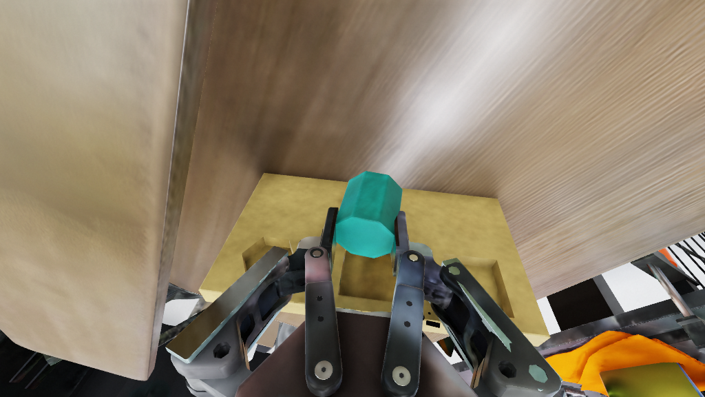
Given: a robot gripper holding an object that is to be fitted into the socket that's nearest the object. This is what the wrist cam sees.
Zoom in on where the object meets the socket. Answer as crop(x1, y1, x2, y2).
crop(300, 170, 500, 370)
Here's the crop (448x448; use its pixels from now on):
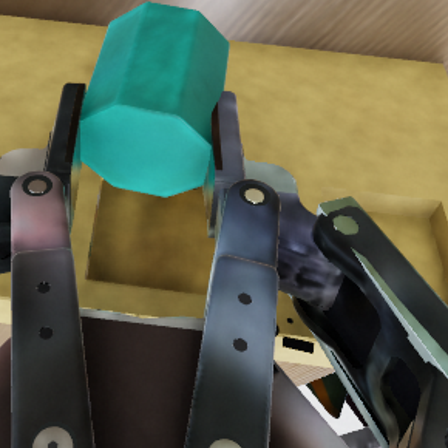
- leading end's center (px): [151, 137]

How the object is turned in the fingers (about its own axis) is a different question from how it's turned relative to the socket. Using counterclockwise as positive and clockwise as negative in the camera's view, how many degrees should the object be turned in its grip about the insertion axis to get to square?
+8°
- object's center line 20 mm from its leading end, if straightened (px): [157, 93]
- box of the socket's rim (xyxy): [84, 159, 220, 297]
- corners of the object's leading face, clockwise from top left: [135, 84], [189, 95], [170, 199], [108, 186]

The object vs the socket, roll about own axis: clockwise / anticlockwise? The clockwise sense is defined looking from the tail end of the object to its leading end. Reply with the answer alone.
clockwise

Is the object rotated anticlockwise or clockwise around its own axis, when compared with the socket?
clockwise
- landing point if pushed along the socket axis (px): [146, 177]

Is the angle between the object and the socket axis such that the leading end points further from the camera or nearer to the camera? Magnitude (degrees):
3 deg further

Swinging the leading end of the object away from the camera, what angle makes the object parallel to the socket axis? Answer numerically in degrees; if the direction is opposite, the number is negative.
-3
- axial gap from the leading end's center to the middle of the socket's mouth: 20.4 mm

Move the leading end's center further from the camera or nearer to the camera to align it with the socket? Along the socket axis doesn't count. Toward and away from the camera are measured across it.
nearer

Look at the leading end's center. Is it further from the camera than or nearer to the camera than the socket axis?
further
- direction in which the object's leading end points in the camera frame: [-0.04, 0.69, 0.72]
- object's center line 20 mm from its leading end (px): [157, 95]
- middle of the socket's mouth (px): [157, 222]

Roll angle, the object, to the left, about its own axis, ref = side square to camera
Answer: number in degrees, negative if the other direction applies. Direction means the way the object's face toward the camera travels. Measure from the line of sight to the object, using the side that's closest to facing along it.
4
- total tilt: 3 deg
